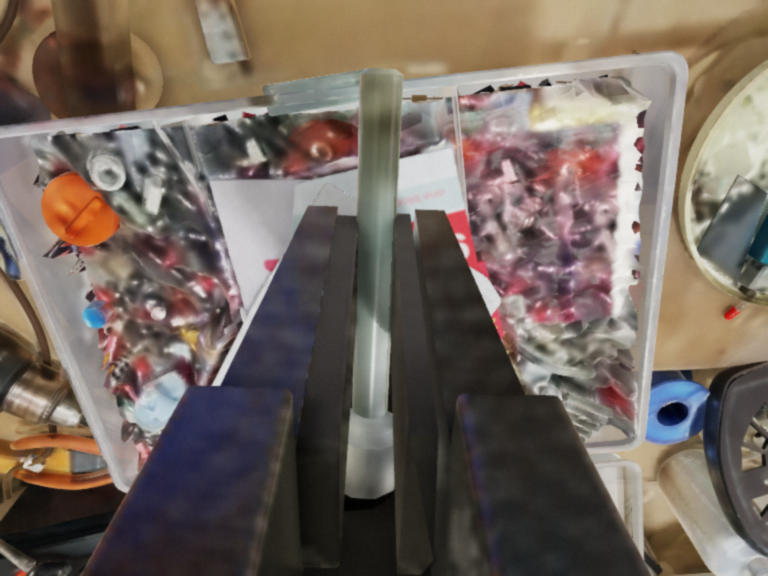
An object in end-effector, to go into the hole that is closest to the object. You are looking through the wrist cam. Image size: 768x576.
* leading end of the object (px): [363, 482]
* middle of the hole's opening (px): [358, 479]
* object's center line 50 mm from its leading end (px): [385, 146]
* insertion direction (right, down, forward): [0.08, 0.90, 0.42]
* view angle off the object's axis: 51 deg
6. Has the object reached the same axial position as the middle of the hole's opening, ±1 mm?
no
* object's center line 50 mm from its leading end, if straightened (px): [320, 152]
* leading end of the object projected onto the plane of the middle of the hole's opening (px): [367, 511]
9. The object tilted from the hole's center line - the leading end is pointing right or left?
left
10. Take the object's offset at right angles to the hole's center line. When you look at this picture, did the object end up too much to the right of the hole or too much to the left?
right
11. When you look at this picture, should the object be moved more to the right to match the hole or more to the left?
left
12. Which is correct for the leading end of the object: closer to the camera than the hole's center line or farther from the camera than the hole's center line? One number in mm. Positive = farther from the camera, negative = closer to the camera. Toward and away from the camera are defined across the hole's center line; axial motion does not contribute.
-7
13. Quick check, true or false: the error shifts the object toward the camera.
True
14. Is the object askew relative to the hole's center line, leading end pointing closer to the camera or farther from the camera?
closer
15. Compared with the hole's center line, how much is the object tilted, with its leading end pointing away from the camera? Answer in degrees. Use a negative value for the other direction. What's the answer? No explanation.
-4
